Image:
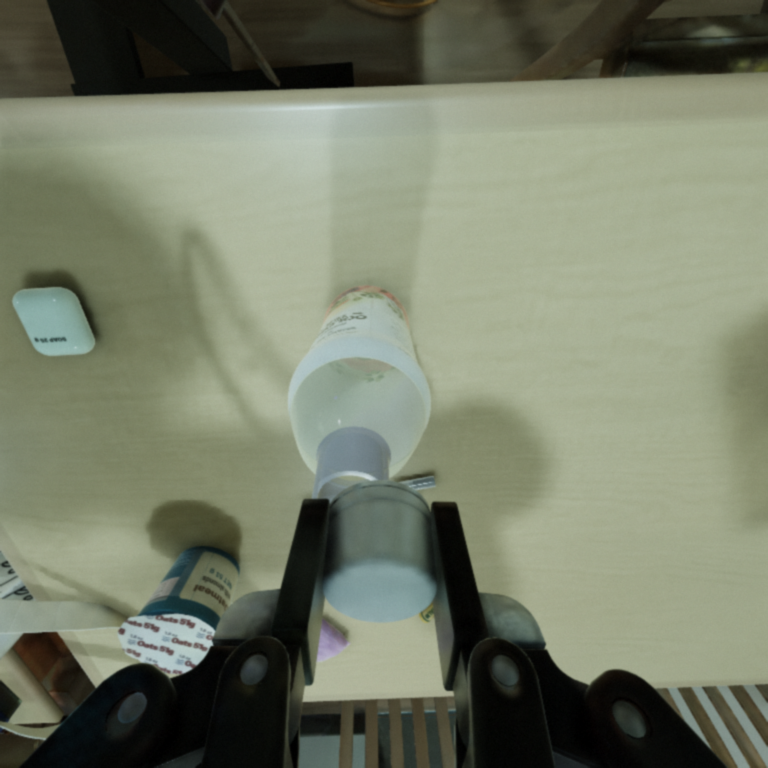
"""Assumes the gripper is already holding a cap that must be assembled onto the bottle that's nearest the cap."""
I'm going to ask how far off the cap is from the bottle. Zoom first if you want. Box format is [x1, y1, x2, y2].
[260, 390, 480, 610]
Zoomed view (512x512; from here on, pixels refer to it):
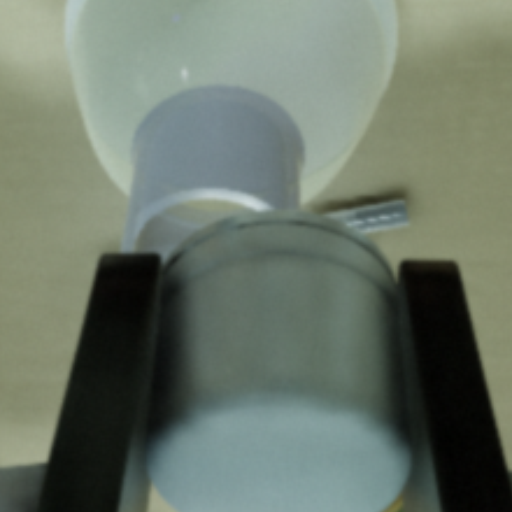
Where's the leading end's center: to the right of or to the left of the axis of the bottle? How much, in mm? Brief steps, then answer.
Leading end at (276, 290), bottle at (212, 262)
Gap along the axis ≈ 3.6 mm
Pushed straight on, it lands at (275, 271)
Its miss has a component of 63.4 px to the right
Scale that way ≈ 7.4 px/mm
Offset = 63.4 / 7.4 = 8.6 mm
Answer: Right, 8.6 mm
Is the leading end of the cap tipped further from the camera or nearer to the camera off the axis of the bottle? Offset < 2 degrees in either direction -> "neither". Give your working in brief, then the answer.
Leading end at (276, 290)
20 mm back along its center line: (274, 440)
If it were straight, that would be at (277, 428)
The difference has a component of 13.1 px further from the camera
At about 6.08 px/mm, that's 13.1 / 6.08 = 2.2 mm
Its rear end leans asin(2.2 / 20) = 6° that way, so its leading end points nearer to the camera
Answer: Nearer
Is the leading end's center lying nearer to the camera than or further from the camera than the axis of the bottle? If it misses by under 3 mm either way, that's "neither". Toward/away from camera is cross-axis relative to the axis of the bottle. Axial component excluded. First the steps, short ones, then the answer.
Leading end at (276, 290), bottle at (212, 262)
Gap along the axis ≈ 3.6 mm
Pushed straight on, it lands at (275, 271)
Its miss has a component of 7.0 px further from the camera
Scale that way ≈ 5.62 px/mm
Offset = 7.0 / 5.62 = 1.2 mm
Answer: neither
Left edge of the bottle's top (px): (119, 259)
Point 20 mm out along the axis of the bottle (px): (201, 390)
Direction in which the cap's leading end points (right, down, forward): [0.00, -0.52, 0.85]
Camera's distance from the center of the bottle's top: 11.9 cm
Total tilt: 6 degrees
